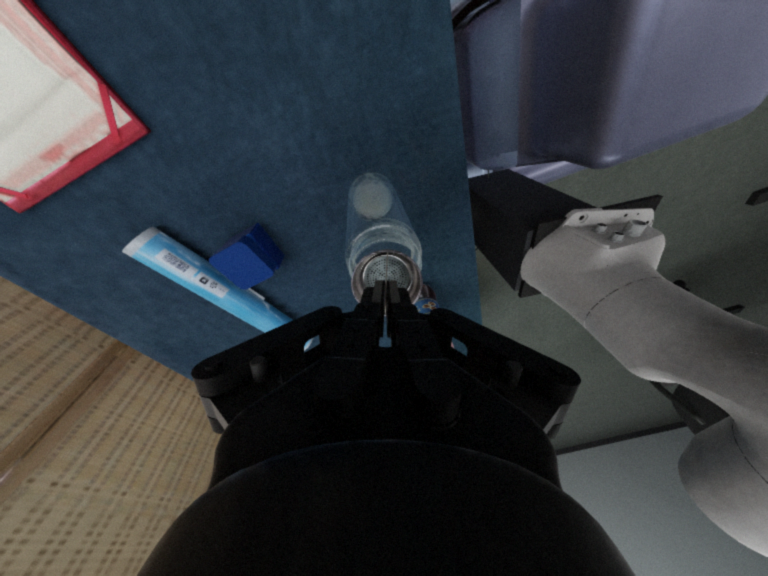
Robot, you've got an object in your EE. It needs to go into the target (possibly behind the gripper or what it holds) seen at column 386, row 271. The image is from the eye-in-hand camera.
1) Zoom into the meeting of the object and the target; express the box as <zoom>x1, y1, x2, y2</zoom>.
<zoom>310, 170, 450, 310</zoom>
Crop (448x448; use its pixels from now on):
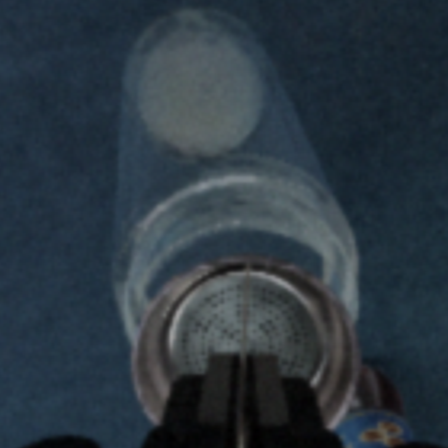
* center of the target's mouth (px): (244, 324)
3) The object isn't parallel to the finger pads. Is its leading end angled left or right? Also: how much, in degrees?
Unclear from this view: probably between 17° left and 11° right. A closer look or another angle would help.
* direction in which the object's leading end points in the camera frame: [0.00, -0.38, 0.92]
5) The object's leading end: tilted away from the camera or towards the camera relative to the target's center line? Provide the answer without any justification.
away
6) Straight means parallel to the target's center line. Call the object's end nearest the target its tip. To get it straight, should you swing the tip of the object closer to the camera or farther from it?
closer
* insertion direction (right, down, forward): [-0.11, -0.63, 0.77]
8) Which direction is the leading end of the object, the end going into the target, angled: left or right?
right
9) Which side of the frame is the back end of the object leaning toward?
Left
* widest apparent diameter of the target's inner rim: 206 px
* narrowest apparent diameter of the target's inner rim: 167 px
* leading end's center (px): (245, 345)
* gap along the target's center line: 9 mm
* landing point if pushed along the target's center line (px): (240, 324)
